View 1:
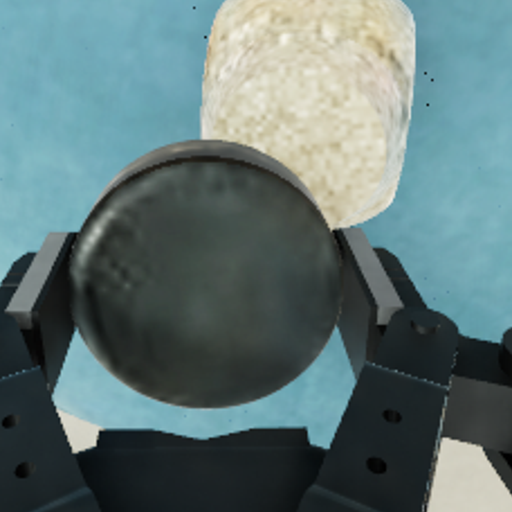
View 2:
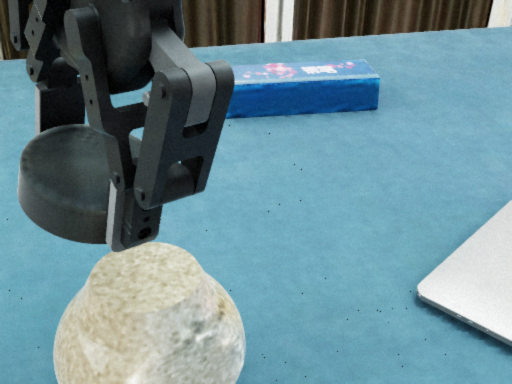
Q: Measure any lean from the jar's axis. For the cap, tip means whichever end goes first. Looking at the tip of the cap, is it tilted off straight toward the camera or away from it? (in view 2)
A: Away
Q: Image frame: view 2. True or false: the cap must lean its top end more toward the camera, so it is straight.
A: False
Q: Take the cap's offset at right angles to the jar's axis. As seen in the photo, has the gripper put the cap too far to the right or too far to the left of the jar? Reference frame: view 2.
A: It has put it too far to the left.
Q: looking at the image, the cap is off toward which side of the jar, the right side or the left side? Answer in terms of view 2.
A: the left side
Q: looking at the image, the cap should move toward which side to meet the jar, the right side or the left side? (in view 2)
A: the right side
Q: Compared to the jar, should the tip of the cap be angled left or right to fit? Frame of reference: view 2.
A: Right.
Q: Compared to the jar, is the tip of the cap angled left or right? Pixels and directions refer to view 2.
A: Left.
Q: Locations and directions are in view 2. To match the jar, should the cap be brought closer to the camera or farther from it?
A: Closer
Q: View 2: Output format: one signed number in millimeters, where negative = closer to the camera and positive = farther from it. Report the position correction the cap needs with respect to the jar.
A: -12
